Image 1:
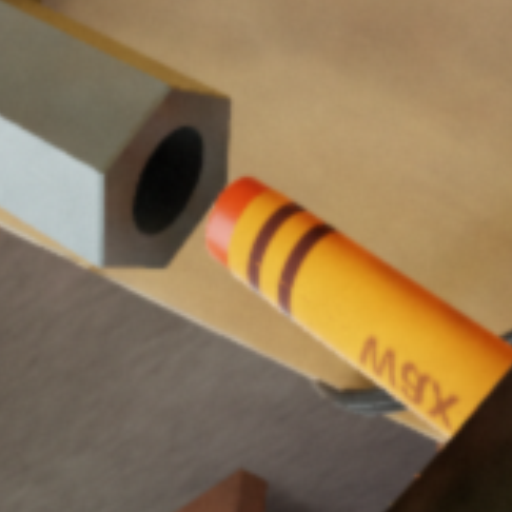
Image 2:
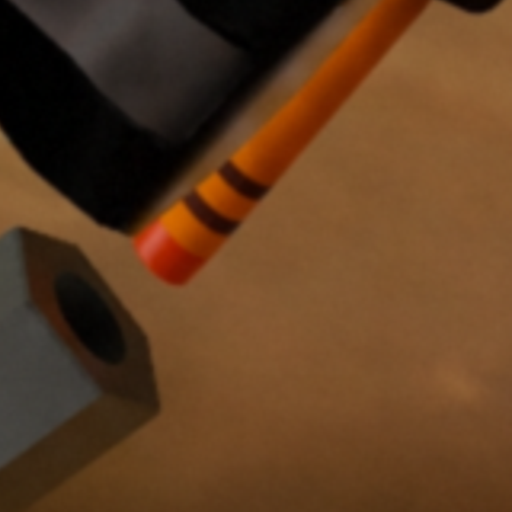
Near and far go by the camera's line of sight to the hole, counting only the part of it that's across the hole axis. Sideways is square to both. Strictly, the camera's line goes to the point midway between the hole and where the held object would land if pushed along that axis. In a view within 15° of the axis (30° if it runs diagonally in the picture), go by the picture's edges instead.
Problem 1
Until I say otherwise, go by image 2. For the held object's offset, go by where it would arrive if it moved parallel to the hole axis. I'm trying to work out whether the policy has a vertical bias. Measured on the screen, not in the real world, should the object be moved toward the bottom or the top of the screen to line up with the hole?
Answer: Bottom

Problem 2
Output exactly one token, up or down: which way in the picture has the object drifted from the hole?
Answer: up

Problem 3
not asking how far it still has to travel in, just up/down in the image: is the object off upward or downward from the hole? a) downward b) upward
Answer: b

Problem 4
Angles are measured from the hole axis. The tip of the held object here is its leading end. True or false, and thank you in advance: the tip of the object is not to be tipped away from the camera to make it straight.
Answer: True

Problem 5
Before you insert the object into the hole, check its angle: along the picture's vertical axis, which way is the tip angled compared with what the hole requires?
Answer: Down

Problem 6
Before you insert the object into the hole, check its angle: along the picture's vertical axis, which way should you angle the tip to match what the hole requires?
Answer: Up
